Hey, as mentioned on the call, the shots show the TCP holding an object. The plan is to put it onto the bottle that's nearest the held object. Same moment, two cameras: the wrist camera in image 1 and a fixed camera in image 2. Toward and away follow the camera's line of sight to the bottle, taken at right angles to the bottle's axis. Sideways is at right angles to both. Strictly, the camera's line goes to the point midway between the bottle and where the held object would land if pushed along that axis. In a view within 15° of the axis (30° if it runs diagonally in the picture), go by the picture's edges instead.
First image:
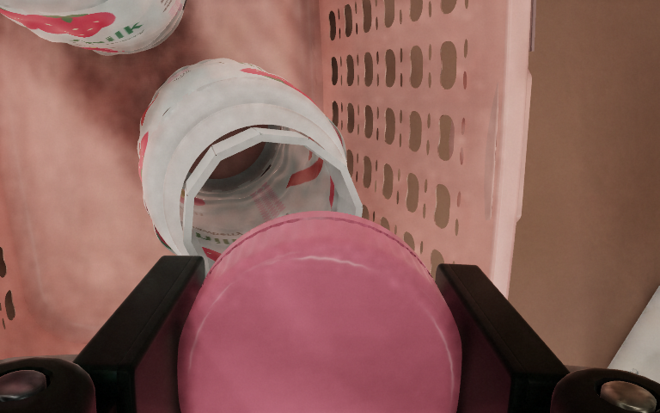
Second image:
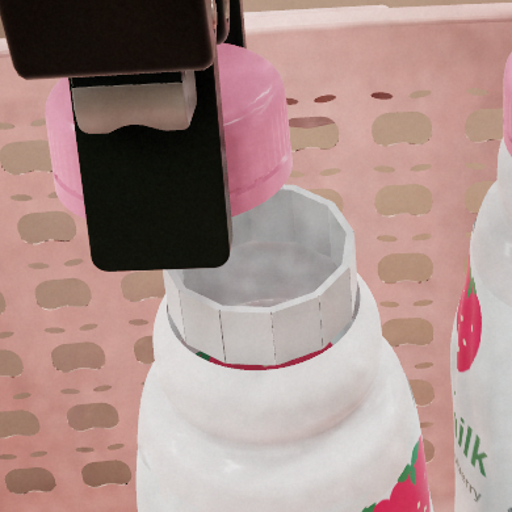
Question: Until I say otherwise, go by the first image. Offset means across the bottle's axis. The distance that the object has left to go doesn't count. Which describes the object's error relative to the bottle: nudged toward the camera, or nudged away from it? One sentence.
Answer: It's nudged away from the camera.
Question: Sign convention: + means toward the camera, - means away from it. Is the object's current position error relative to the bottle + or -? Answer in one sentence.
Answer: The error is -.
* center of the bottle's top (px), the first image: (276,225)
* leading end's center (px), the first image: (319,331)
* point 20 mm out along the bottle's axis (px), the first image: (295,257)
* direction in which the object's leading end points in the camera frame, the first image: [-0.04, -0.24, 0.97]
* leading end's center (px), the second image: (174,171)
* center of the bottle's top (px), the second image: (257,245)
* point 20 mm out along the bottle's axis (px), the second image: (248,157)
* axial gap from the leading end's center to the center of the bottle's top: 20.7 mm
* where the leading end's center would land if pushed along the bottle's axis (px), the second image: (186,262)
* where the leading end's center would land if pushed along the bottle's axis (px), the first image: (295,285)
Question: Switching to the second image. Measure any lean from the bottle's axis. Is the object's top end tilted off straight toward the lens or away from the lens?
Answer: Away from the lens, 12 degrees.
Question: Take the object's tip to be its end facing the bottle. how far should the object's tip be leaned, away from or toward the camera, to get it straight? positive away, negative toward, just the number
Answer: +12°
